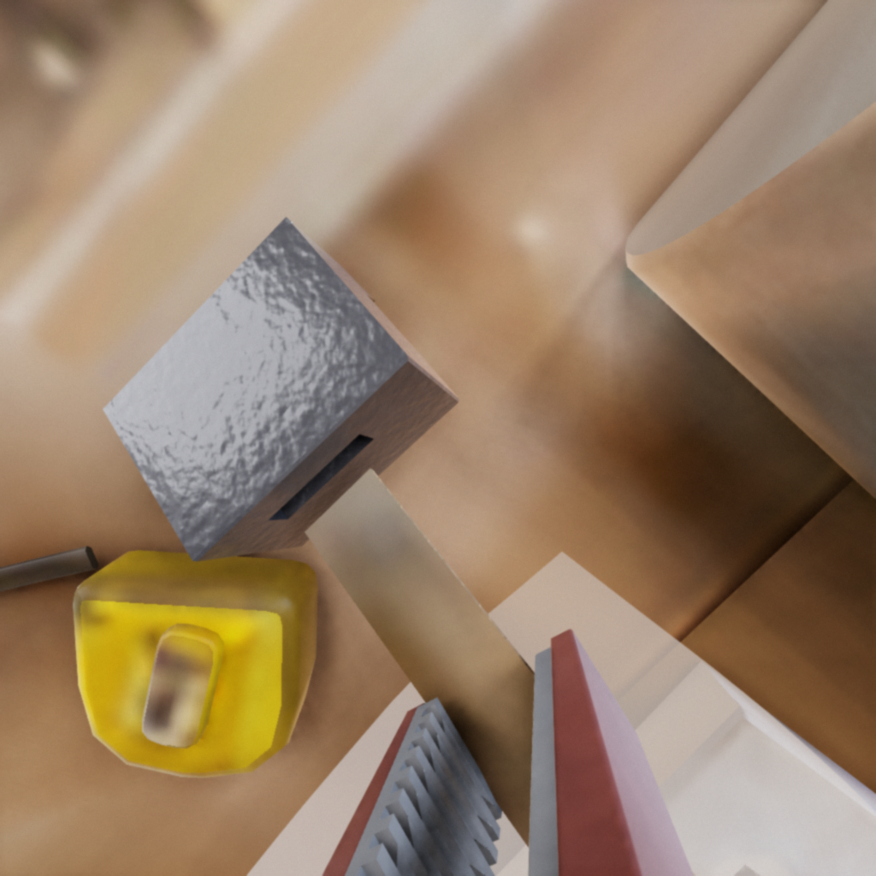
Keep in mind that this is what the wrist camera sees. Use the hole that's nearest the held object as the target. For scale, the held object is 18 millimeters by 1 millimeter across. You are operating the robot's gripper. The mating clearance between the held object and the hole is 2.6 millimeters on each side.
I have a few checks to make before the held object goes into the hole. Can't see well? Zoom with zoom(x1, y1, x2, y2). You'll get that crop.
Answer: zoom(60, 290, 590, 820)
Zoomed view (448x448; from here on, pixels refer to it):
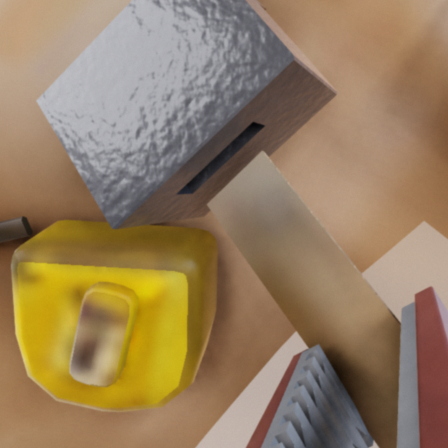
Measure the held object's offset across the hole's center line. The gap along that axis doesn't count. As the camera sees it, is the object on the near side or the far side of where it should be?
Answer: the far side
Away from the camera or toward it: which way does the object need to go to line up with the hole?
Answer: toward
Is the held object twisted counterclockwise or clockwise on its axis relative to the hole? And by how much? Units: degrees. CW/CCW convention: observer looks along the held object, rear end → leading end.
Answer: counterclockwise, 2 deg
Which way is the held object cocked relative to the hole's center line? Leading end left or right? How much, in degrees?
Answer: left, 1 deg
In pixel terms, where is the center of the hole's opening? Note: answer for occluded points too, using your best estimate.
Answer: [221, 159]
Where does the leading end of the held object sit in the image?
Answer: [234, 178]
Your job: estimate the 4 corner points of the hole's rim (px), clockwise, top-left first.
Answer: [175, 194], [253, 121], [265, 125], [192, 193]
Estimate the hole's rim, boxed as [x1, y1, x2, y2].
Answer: [175, 121, 265, 194]
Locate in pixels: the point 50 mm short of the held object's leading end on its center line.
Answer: [385, 379]
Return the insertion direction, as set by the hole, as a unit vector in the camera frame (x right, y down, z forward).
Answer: [-0.62, -0.73, 0.29]
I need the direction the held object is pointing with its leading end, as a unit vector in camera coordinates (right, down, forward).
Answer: [-0.63, -0.73, 0.28]
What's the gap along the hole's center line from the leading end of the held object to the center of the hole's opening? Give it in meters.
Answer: 0.0041 m
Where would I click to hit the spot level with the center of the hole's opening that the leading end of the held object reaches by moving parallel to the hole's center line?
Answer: [224, 164]
